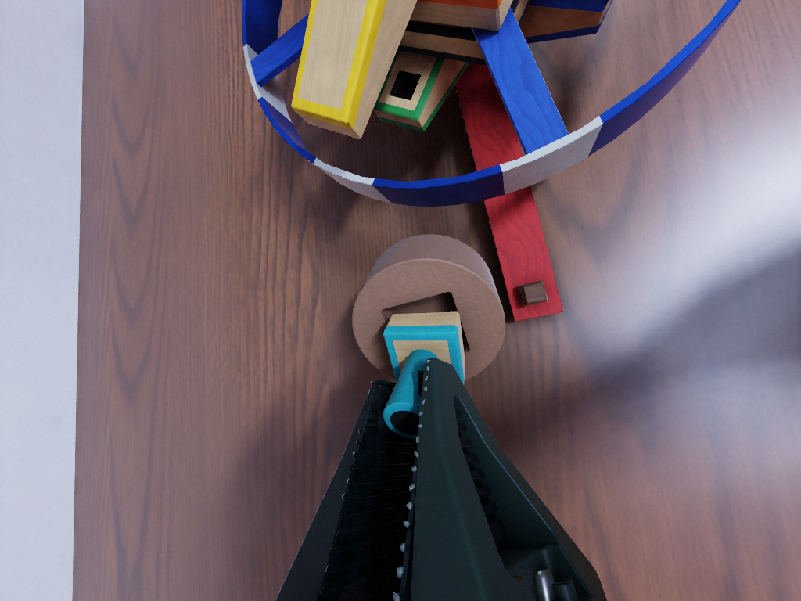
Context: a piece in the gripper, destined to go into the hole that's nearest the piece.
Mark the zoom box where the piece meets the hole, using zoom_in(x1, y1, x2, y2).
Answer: zoom_in(310, 230, 550, 470)
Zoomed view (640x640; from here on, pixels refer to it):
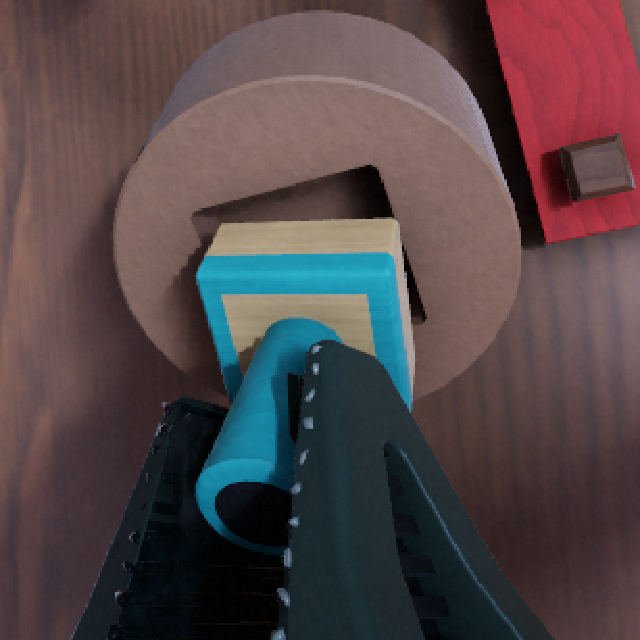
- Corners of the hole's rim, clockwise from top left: [187, 212], [376, 162], [428, 322], [253, 359]
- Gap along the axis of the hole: 0.54 cm
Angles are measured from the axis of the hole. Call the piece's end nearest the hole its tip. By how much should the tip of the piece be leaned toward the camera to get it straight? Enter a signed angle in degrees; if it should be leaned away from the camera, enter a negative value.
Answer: -4°
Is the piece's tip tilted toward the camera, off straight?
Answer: Yes.
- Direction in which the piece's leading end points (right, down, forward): [0.24, -0.52, 0.82]
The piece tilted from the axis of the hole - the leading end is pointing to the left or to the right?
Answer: Right
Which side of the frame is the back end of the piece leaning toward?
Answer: Left
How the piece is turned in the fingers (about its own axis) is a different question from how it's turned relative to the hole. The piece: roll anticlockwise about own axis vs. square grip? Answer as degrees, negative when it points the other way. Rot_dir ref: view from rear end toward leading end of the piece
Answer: -27
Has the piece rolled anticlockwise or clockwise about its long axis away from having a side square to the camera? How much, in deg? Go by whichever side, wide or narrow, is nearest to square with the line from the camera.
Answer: 20° anticlockwise
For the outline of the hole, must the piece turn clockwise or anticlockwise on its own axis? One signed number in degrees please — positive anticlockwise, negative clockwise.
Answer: +10
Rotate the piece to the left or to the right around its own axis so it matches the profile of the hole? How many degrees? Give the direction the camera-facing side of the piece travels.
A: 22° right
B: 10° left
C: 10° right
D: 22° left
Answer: B
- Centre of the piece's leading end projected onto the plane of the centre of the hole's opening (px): [320, 273]
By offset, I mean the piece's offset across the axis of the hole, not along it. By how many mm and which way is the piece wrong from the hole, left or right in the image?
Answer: 1.9 mm right
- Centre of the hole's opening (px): [310, 268]
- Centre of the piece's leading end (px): [319, 290]
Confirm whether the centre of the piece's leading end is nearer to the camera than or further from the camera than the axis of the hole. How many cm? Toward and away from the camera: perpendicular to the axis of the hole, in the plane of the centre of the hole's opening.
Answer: 0.08 cm further
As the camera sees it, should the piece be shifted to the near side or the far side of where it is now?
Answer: the near side
